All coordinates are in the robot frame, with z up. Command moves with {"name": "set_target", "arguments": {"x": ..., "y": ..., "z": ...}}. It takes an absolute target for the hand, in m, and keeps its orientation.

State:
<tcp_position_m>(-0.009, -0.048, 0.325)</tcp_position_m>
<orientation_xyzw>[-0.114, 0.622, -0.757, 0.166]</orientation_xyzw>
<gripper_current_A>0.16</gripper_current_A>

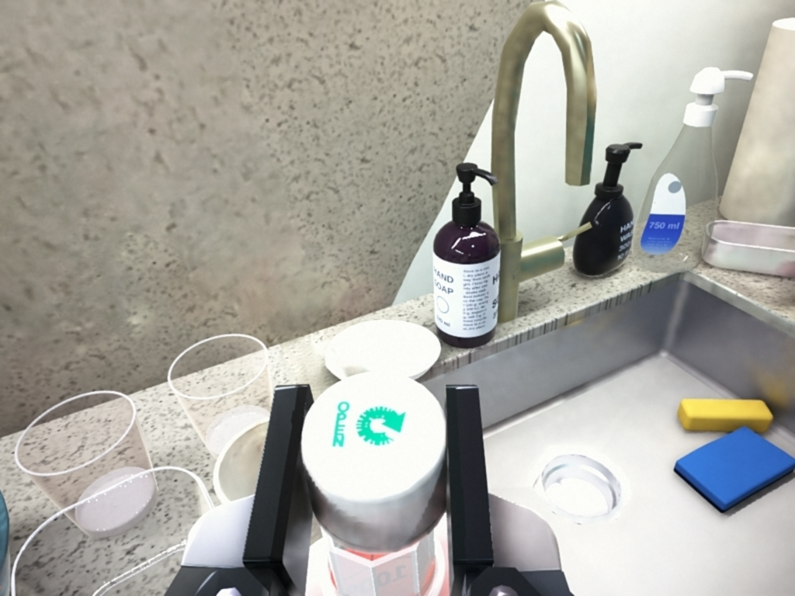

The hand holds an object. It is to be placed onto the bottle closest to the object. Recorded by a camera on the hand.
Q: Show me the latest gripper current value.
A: 0.16 A

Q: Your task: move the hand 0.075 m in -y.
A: {"name": "set_target", "arguments": {"x": -0.009, "y": -0.123, "z": 0.325}}
